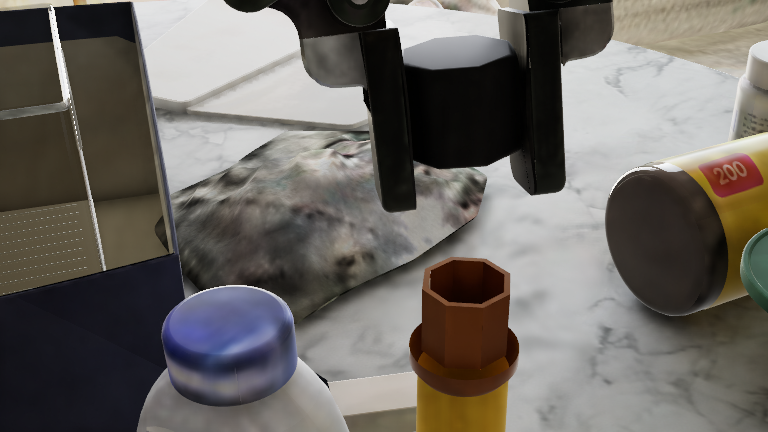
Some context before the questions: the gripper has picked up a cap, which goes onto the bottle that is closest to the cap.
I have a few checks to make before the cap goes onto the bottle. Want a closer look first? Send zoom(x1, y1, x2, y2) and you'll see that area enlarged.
zoom(290, 20, 650, 380)
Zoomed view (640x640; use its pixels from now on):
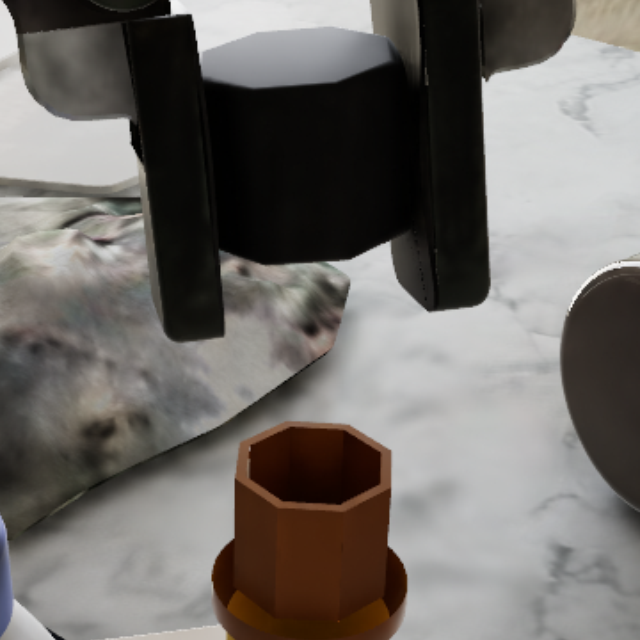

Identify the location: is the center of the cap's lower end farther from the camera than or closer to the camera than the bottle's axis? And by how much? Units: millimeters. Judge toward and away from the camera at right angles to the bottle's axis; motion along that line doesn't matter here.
Closer, 2.0 mm

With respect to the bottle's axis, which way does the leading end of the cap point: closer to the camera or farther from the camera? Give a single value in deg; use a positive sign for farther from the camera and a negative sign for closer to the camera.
-4

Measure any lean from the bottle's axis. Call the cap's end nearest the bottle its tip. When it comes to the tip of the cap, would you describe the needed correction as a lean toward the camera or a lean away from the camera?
Away

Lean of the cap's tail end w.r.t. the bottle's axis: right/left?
Left

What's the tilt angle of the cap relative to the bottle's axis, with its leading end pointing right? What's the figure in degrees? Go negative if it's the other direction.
5

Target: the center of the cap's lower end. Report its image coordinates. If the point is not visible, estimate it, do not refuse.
[306, 226]

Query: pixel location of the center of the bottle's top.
[314, 464]

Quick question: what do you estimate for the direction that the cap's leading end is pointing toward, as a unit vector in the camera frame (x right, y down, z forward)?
[0.10, 0.89, 0.44]

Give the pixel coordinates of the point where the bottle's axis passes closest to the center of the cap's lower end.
[323, 219]

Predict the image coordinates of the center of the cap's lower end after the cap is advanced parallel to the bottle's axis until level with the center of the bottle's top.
[297, 472]
